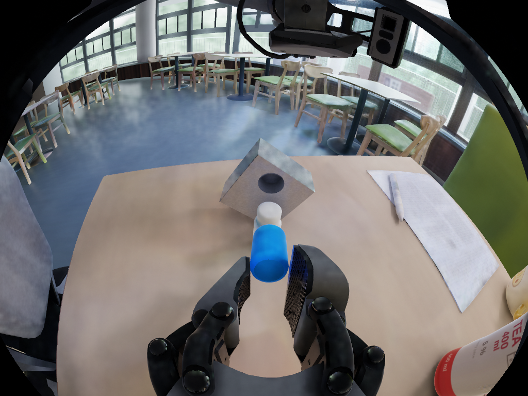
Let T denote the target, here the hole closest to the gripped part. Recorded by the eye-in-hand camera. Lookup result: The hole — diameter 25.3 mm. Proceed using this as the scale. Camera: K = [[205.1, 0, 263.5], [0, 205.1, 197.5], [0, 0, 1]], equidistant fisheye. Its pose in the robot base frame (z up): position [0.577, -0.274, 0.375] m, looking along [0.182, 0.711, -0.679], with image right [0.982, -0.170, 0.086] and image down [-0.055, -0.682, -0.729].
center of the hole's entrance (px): [271, 183]
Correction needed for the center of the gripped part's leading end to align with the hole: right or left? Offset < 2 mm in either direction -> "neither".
neither
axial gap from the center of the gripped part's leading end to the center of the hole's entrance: 62.8 mm
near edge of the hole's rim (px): [271, 172]
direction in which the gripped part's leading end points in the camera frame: [0.03, -0.38, 0.93]
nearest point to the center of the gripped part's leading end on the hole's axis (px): [269, 237]
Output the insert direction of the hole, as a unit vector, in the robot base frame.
[0.22, 0.98, 0.00]
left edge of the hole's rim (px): [257, 183]
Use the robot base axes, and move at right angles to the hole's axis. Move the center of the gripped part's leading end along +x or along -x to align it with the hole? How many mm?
0.3 mm -x
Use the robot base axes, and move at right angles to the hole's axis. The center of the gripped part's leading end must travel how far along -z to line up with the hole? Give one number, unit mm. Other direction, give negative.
-1.8
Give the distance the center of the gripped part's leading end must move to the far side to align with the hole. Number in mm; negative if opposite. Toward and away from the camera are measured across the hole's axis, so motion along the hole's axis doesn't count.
-1.9
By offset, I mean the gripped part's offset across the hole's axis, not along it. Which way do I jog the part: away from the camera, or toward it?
toward
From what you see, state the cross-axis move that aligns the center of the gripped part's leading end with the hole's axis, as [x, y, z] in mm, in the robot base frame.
[-0.3, 0.1, 1.8]
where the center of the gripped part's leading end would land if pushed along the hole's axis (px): [271, 185]
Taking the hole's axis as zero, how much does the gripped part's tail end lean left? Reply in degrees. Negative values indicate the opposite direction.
-1
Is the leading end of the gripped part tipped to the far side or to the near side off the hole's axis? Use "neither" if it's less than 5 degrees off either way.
far side
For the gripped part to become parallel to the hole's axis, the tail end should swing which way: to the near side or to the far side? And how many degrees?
21 degrees to the far side
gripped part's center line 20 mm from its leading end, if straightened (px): [268, 261]
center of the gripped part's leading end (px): [269, 238]
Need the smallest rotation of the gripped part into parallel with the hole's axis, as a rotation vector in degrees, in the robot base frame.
[20, -4, 1]
